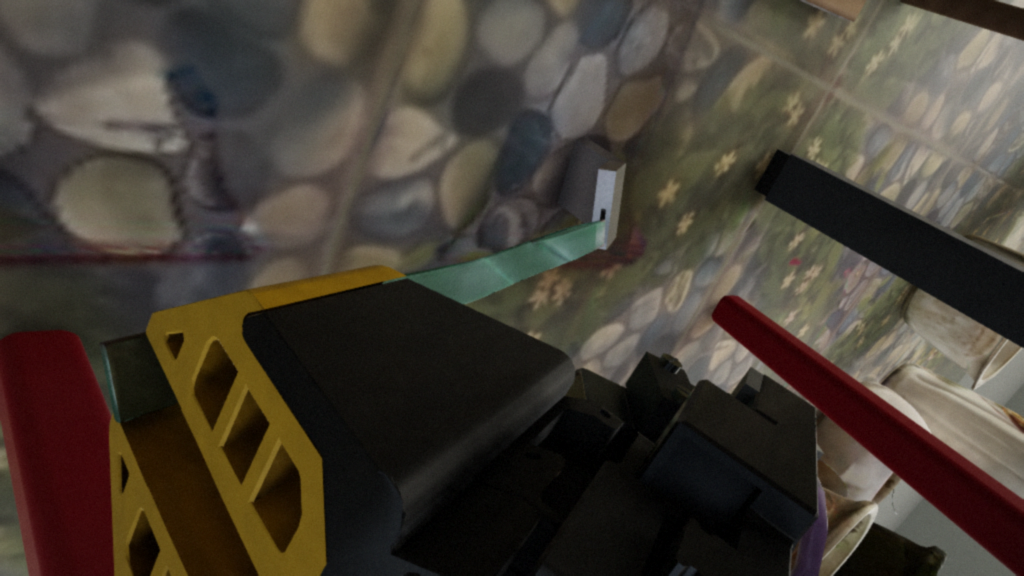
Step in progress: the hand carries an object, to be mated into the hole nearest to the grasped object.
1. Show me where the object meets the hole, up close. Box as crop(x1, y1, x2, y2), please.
crop(550, 180, 650, 280)
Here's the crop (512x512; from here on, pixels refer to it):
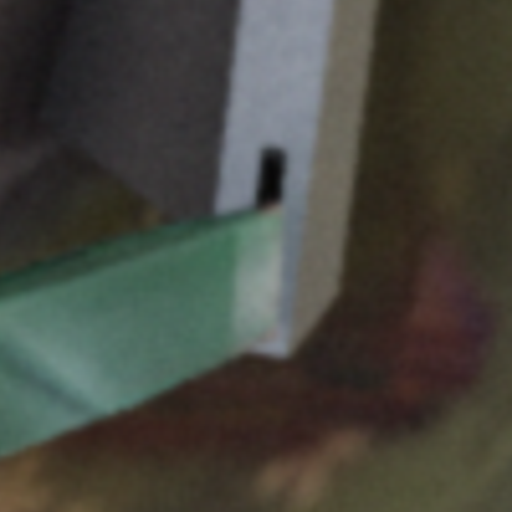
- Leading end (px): (274, 271)
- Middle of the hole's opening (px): (264, 231)
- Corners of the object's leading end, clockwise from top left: (272, 201), (285, 202), (277, 340), (263, 339)
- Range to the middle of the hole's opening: 38.4 cm
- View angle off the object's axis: 17°
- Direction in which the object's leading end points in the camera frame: [0.40, -0.16, 0.90]
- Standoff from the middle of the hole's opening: 1 mm
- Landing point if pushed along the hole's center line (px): (276, 268)
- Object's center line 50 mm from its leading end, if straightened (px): (168, 392)
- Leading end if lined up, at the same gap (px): (261, 233)
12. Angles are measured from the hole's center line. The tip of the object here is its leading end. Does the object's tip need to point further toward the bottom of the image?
No
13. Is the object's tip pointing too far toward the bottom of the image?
Yes
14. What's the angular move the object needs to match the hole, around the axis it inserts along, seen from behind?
6 degrees clockwise
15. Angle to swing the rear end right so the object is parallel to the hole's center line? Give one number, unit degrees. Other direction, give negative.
5
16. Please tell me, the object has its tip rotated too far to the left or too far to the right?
Too far to the right.
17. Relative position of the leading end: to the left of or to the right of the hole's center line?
Right
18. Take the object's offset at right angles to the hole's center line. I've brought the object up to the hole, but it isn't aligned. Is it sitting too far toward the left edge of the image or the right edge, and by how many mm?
The right edge, 2 mm
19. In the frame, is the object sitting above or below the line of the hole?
Below
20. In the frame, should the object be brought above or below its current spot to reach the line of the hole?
Above
